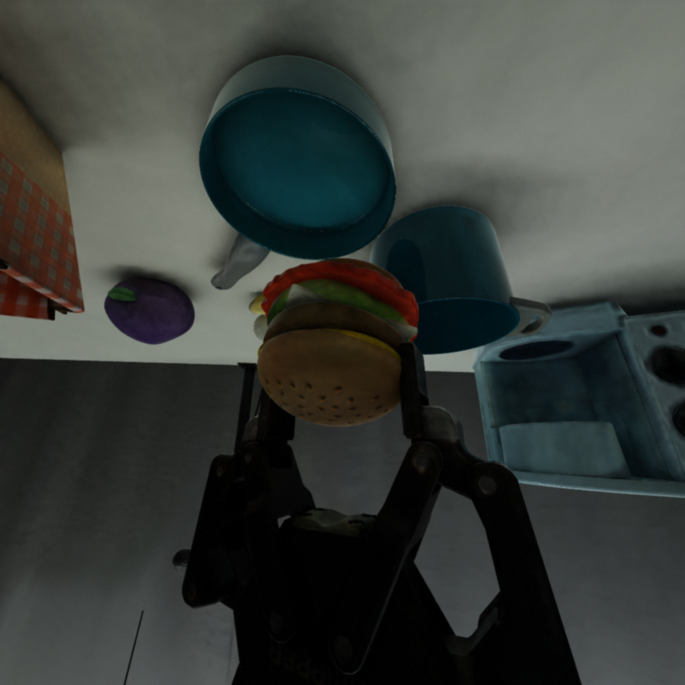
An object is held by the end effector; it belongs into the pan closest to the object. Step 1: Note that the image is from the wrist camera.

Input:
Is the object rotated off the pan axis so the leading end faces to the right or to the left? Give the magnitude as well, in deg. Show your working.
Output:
Leading end at [347, 301]
50 mm back along its center line: [331, 384]
If it were straight, that would be at [346, 392]
The difference has a component of 17.5 px to the left
At about 2.13 px/mm, that's 17.5 / 2.13 = 8.2 mm
Its back end leans asin(8.2 / 50) = 9° that way, so its leading end points to the right
Final answer: right, 9 degrees

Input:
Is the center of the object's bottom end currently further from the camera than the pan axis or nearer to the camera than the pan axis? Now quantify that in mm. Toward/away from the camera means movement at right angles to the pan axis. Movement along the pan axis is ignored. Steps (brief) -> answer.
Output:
Leading end at [347, 301], pan at [302, 200]
Gap along the axis ≈ 65.5 mm
Pushed straight in, it lands at [348, 210]
Its miss has a component of 5.1 px further from the camera
Scale that way ≈ 1.32 px/mm
Offset = 5.1 / 1.32 = 3.9 mm
Final answer: further, 3.9 mm

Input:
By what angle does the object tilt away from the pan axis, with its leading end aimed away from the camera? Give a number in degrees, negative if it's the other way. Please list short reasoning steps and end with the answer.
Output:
If it were straight, the object would be seen about 61° from end-on
It's seen about 49° from end-on
Its back end leans 61 - 49 = 12° nearer to the camera, so its leading end points further from the camera
Final answer: 12

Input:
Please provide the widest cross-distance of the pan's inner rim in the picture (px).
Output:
197 px

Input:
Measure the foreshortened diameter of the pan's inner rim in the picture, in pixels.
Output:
159 px

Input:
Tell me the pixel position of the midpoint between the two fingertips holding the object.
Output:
[338, 347]

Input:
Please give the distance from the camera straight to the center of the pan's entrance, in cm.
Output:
18.6 cm

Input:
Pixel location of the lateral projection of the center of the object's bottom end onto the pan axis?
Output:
[293, 294]

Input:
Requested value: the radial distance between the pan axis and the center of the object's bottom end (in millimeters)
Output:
29.6 mm
